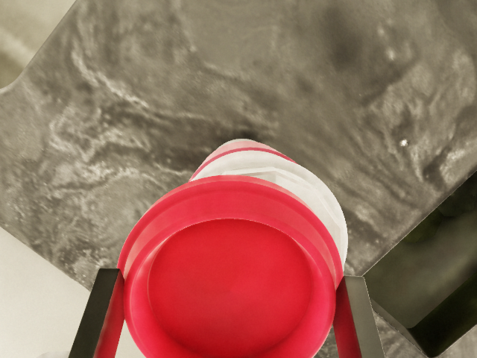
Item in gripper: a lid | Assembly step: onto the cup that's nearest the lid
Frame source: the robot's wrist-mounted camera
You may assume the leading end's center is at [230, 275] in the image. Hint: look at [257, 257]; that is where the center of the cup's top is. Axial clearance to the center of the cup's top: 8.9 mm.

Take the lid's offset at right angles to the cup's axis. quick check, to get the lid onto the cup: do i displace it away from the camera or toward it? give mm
toward the camera, 2 mm
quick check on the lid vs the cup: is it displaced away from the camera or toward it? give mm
away from the camera, 2 mm
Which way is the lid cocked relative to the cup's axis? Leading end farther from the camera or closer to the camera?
Closer
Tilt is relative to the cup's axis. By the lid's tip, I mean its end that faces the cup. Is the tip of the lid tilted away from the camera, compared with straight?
No
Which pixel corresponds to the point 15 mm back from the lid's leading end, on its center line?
[230, 296]
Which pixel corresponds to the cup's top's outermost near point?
[249, 170]
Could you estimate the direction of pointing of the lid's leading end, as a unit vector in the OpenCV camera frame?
[-0.01, -0.28, 0.96]
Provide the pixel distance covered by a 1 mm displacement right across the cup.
2.2
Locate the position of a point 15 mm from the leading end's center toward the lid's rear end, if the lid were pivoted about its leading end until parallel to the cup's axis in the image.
[230, 295]
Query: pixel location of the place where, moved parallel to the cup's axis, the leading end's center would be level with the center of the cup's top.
[230, 265]
